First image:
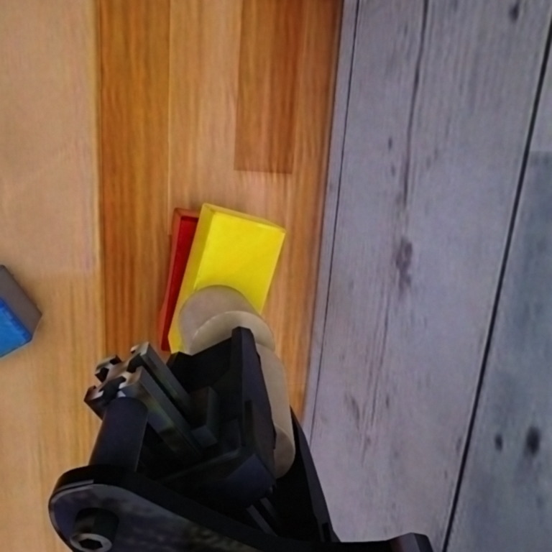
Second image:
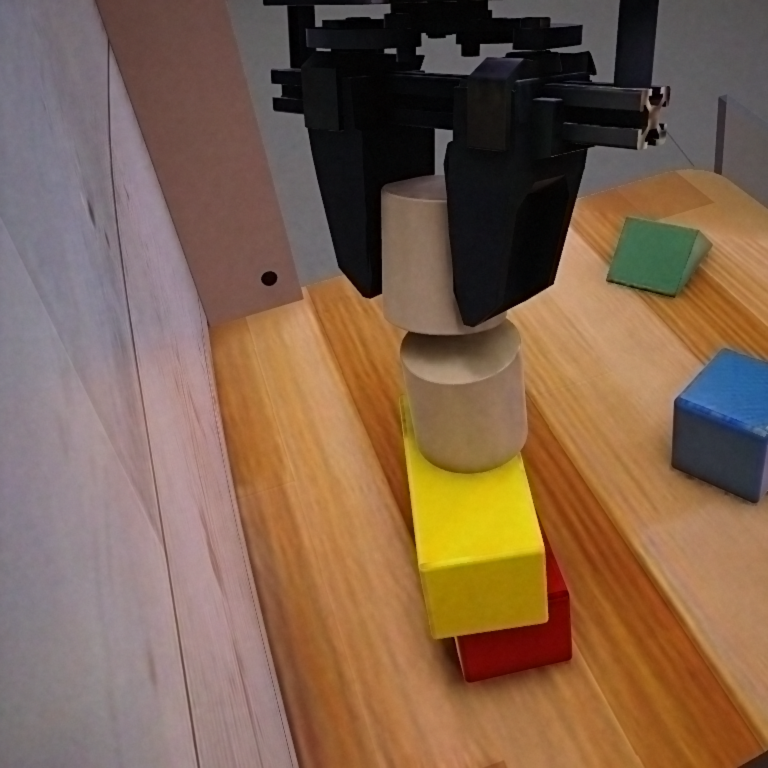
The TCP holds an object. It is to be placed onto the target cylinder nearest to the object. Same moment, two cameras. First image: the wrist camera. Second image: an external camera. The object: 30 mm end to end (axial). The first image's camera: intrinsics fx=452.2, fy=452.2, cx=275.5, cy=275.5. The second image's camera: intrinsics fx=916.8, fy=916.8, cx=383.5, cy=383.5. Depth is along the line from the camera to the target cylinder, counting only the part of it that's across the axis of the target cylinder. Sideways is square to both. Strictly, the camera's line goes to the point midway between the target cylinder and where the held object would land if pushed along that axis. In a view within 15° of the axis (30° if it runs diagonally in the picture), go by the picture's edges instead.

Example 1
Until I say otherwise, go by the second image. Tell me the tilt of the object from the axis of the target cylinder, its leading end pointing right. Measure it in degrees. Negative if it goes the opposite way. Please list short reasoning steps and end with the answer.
Leading end at (444, 315)
20 mm back along its center line: (445, 231)
If it were straight, that would be at (434, 242)
The difference has a component of 13.0 px right
At about 4.49 px/mm, that's 13.0 / 4.49 = 2.9 mm
Its back end leans asin(2.9 / 20) = 8° that way, so its leading end points left
So: -8
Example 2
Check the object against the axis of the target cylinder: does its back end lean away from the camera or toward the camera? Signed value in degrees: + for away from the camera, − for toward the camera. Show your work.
If it were straight, the object would be seen about 54° from end-on
It's seen about 71° from end-on
Its back end leans 71 - 54 = 17° away from the camera, so its leading end points toward the camera
So: 17
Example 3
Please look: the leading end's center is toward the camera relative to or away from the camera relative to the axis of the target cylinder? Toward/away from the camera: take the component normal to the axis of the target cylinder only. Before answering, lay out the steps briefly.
The second image: leading end at (444, 315), target cylinder at (459, 343)
The first image: leading end at (238, 377), target cylinder at (233, 353)
Let g be the gap along the axis, d the offset away from the second image's camera, and s the offset to the right in the second image
s ≈ -2.6 mm
In the second image it looks 7.1 mm out along the axis: 0.79 g + 0.62 d = 7.1
In the first image it looks -1.9 mm across the axis (right is positive): -0.69 d - 0.73 s = -1.9
Solving: g = 4.7 mm, d = 5.5 mm
So: Away
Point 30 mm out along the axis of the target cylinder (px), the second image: (445, 233)
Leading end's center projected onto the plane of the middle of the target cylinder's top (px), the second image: (446, 330)
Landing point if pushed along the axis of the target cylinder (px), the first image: (235, 370)
